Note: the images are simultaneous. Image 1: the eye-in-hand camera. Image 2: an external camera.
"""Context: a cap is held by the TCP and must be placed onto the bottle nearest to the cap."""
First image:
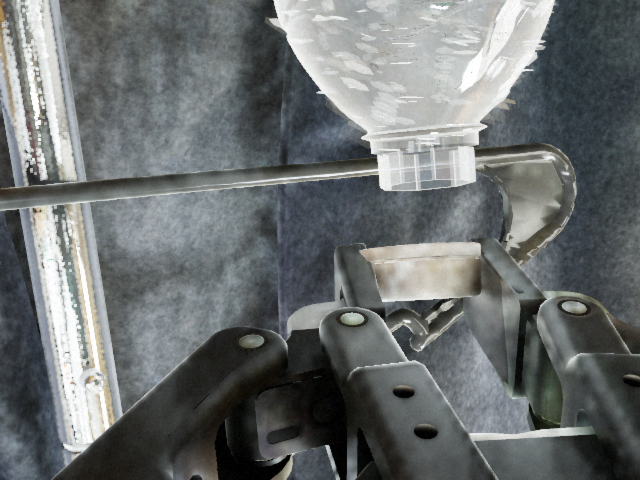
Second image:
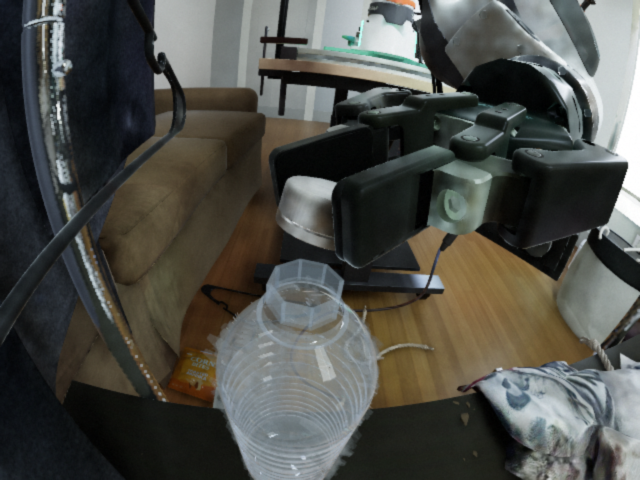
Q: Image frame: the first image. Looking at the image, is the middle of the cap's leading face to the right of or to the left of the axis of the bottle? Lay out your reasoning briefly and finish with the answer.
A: Leading end at (418, 247), bottle at (427, 184)
Gap along the axis ≈ 13.7 mm
Pushed straight on, it lands at (413, 189)
Its miss has a component of 13.6 px to the left
Scale that way ≈ 4.29 px/mm
Offset = 13.6 / 4.29 = 3.2 mm
Answer: left
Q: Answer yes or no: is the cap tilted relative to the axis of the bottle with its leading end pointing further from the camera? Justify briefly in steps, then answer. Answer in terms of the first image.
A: Leading end at (418, 247)
10 mm back along its center line: (420, 290)
If it were straight, that would be at (421, 289)
The difference has a component of 2.6 px nearer to the camera
At about 1.06 px/mm, that's 2.6 / 1.06 = 2.5 mm
Its tail end leans asin(2.5 / 10) = 14° that way, so its leading end points further from the camera
Answer: yes
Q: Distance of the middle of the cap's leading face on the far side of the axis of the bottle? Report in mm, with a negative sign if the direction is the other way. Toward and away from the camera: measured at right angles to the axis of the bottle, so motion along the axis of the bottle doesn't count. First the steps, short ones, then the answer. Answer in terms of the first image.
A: The first image: leading end at (418, 247), bottle at (427, 184)
The second image: leading end at (323, 229), bottle at (306, 282)
Let g be the gap along the axis, d the offset away from the first image's camera, and s the offset to the right in the first image
s ≈ -3.2 mm
In the first image it looks 14.5 mm out along the axis: 0.99 g - 0.1 d = 14.5
In the second image it looks 3.2 mm across the axis (right is positive): -0.67 d + 0.74 s = 3.2
Solving: g = 13.8 mm, d = -8.3 mm
Answer: -8.3
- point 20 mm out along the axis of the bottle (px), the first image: (432, 265)
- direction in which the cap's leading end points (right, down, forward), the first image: [-0.06, -1.00, 0.08]
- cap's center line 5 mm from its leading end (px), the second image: (328, 213)
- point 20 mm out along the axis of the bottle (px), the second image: (313, 222)
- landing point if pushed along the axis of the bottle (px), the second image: (318, 266)
